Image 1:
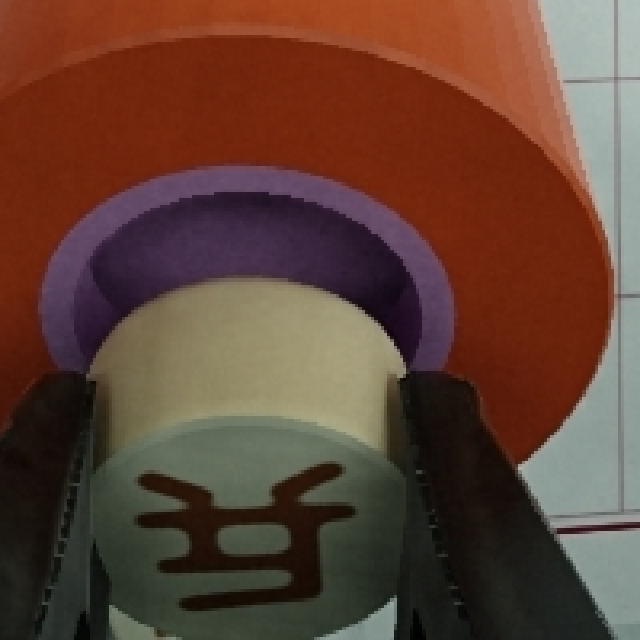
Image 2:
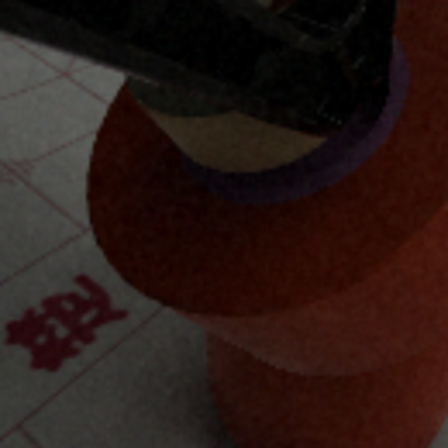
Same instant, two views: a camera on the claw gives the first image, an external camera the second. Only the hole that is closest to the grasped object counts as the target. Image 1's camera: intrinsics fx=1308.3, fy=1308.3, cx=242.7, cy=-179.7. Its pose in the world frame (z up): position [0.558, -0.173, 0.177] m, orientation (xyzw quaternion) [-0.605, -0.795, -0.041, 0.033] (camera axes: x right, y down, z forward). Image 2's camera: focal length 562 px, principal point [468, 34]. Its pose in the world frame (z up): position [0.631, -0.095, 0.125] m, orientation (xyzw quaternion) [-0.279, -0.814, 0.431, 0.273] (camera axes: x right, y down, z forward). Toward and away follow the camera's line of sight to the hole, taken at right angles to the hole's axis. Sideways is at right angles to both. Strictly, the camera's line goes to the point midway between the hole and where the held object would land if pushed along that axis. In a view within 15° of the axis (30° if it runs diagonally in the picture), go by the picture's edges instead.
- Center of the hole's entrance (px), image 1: [246, 323]
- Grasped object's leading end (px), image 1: [248, 388]
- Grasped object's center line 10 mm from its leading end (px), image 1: [248, 508]
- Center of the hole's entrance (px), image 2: [293, 93]
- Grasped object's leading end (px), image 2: [271, 90]
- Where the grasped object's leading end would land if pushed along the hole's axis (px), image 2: [283, 107]
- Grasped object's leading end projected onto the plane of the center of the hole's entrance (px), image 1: [249, 345]
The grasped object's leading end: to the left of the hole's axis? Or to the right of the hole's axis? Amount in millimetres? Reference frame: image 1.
0.3 mm right
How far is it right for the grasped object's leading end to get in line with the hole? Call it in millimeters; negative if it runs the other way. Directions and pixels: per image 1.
-0.3
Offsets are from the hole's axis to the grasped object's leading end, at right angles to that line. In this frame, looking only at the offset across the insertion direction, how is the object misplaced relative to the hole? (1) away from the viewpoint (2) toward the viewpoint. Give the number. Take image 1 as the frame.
1
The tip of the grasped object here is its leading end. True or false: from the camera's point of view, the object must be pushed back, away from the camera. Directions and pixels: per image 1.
False
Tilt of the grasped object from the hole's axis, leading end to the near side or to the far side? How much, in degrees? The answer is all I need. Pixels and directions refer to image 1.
1.4° to the far side
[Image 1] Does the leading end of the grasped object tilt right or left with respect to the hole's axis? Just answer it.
Left
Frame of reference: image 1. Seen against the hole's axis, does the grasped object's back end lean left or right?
Right
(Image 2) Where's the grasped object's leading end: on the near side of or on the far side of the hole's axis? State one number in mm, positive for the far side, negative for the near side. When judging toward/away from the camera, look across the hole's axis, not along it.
-1.3
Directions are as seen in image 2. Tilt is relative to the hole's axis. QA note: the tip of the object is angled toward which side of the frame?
Left
